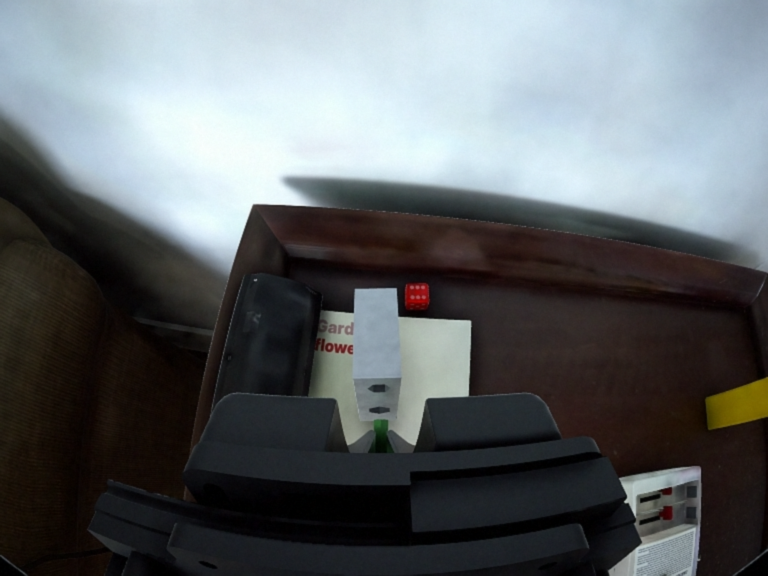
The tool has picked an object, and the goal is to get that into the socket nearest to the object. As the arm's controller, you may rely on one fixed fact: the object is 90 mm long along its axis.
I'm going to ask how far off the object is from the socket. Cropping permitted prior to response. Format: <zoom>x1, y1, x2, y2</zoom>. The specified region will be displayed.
<zoom>330, 370, 430, 470</zoom>
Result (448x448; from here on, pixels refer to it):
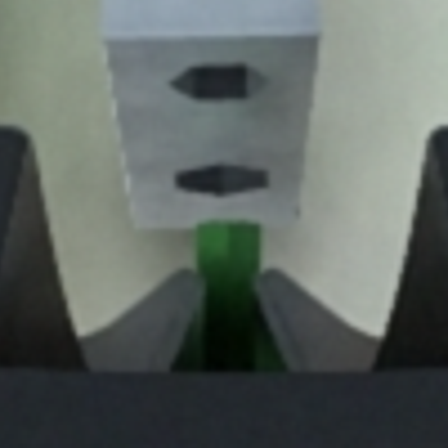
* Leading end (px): (228, 224)
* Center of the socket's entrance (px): (222, 180)
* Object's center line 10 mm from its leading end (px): (228, 317)
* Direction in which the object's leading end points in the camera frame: [0.00, -0.88, 0.47]
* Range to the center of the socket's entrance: 17.9 cm
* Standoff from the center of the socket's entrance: 0.66 cm
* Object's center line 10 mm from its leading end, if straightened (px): (230, 314)
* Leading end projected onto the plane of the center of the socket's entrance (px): (227, 166)
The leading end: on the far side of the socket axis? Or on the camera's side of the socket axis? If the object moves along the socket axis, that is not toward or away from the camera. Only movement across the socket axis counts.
Camera's side
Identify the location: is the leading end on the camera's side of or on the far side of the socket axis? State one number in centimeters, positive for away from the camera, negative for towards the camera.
-0.46
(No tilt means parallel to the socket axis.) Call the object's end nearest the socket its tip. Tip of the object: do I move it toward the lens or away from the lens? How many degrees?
Away from the lens, 10.7°
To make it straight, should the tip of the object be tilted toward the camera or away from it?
The tip should be tilted 10.7° away from the camera.
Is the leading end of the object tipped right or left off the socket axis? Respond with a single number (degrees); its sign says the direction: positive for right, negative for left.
1.2
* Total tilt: 10.8°
